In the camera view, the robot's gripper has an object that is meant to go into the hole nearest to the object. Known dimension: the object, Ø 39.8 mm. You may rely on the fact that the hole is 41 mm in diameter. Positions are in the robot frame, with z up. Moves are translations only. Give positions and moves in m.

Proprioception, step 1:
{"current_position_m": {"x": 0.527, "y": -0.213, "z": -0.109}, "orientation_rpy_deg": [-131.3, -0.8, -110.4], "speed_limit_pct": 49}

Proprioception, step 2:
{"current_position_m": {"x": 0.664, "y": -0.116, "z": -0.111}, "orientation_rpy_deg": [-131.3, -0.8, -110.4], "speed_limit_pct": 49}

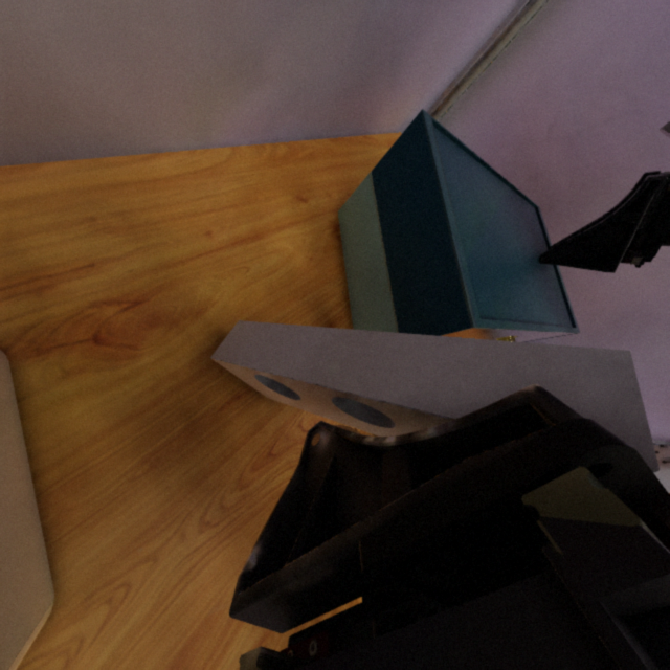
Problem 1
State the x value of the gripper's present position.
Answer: 0.664 m
